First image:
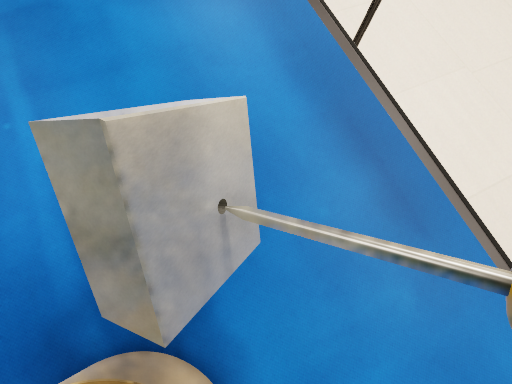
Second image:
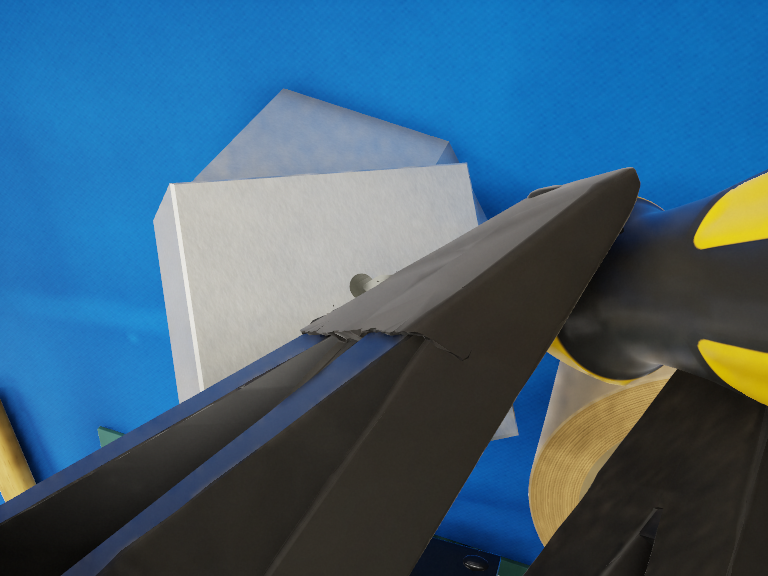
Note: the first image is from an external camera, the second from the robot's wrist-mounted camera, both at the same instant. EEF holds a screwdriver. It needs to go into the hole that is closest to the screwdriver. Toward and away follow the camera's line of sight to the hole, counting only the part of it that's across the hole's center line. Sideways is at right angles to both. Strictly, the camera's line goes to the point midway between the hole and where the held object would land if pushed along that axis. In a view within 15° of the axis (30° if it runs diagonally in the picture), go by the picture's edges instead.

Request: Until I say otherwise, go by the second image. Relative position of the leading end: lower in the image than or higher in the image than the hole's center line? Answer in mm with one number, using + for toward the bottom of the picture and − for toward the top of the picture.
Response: 0.4
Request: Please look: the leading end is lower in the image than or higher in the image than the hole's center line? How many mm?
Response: 0.4 mm lower
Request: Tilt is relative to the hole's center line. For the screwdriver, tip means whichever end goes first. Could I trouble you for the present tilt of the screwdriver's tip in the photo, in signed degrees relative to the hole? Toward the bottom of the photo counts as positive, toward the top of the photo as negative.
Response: -10°
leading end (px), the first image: x=226, y=207
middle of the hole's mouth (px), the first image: x=222, y=206
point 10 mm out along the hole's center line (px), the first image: x=246, y=209
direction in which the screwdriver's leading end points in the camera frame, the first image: [-0.78, -0.16, 0.61]
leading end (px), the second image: x=366, y=287
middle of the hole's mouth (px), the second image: x=362, y=286
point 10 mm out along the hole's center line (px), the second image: x=379, y=278
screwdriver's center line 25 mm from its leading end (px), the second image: x=416, y=288
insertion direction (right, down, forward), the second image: [-0.35, 0.17, 0.92]
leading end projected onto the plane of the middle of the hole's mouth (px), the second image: x=363, y=288
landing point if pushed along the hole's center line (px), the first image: x=221, y=207
